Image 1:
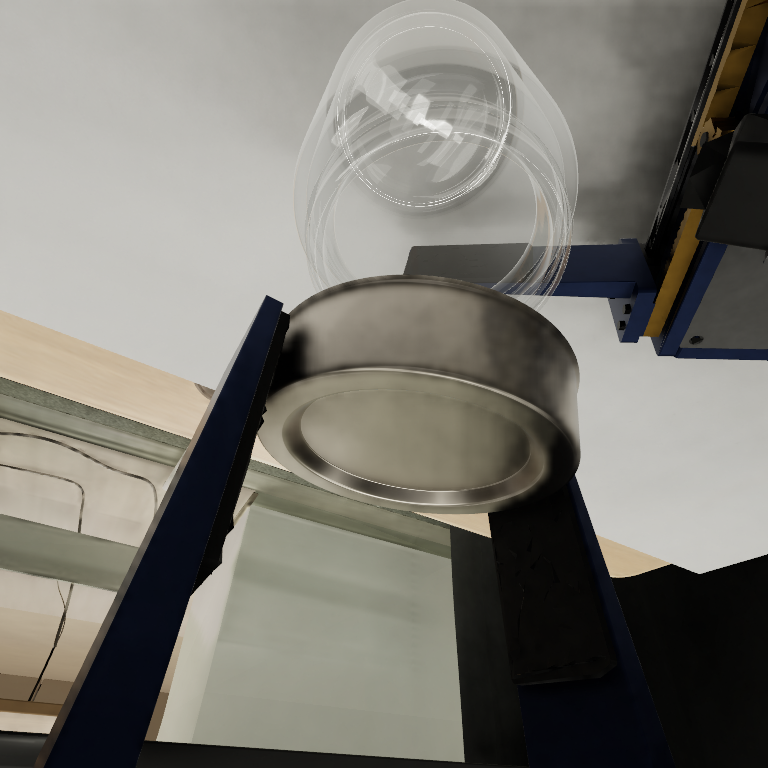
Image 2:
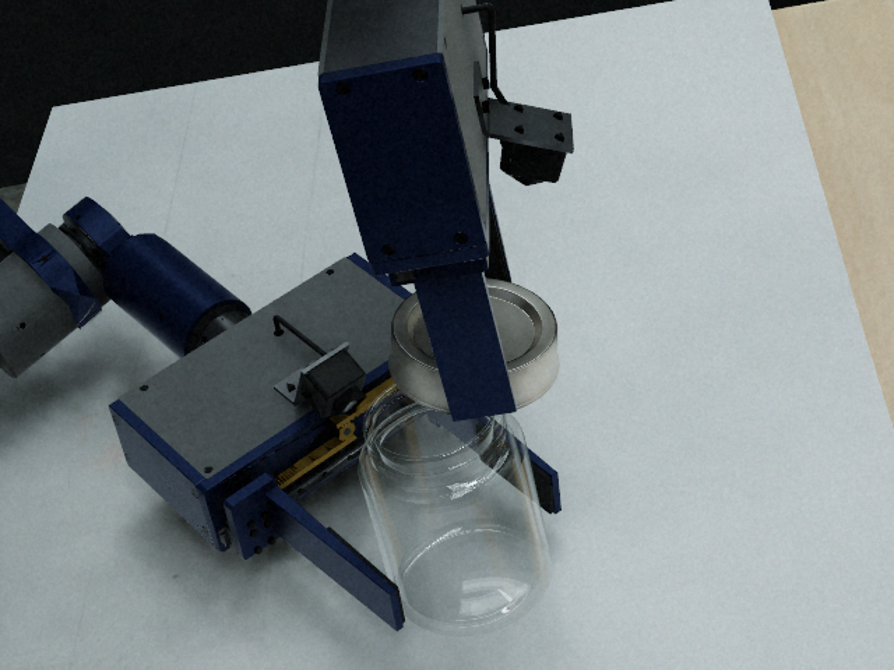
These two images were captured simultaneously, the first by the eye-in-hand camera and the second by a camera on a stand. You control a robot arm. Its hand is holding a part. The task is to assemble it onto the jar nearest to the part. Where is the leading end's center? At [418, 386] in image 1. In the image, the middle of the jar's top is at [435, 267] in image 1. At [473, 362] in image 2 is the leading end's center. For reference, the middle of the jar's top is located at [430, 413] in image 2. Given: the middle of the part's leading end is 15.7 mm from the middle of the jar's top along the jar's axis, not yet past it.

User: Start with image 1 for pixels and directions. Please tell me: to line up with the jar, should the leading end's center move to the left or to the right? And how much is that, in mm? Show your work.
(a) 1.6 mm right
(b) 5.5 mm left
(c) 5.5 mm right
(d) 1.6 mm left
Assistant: Leading end at [418, 386], jar at [435, 267]
Gap along the axis ≈ 15.7 mm
Pushed straight on, it lands at [417, 344]
Its miss has a component of 21.6 px to the left
Scale that way ≈ 3.96 px/mm
Offset = 21.6 / 3.96 = 5.5 mm
So: c

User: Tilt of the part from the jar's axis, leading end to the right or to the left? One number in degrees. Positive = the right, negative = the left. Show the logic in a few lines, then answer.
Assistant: Leading end at [418, 386]
20 mm back along its center line: [409, 459]
If it were straight, that would be at [420, 453]
The difference has a component of 11.7 px to the left
At about 4.51 px/mm, that's 11.7 / 4.51 = 2.6 mm
Its back end leans asin(2.6 / 20) = 7° that way, so its leading end points to the right
So: 7

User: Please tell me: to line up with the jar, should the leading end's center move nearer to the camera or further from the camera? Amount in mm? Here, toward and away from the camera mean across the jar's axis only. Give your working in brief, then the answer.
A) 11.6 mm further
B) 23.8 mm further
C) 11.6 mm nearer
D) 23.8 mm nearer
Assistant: Image 1: leading end at [418, 386], jar at [435, 267]
Image 2: leading end at [473, 362], jar at [430, 413]
Let g be the gap along the axis, d the offset away from image 1's camera, and s the offset to the right in image 1
s ≈ -5.5 mm
In image 1 it looks 28.1 mm out along the axis: 0.54 g + 0.84 d + 0.04 s = 28.1
In image 2 it looks 16.4 mm out along the axis: 0.79 g + 0.3 d + 0.54 s = 16.4
Solving: g = 15.5 mm, d = 23.8 mm
So: D

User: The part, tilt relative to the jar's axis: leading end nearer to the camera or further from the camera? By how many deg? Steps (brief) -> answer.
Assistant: Leading end at [418, 386]
20 mm back along its center line: [409, 459]
If it were straight, that would be at [420, 453]
The difference has a component of 7.0 px further from the camera
At about 2.52 px/mm, that's 7.0 / 2.52 = 2.8 mm
Its back end leans asin(2.8 / 20) = 8° that way, so its leading end points nearer to the camera
So: Nearer, 8°
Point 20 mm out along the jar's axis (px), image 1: [440, 321]
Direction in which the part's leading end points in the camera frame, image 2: [0.00, 0.79, 0.61]
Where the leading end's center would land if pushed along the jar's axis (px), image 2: [480, 390]
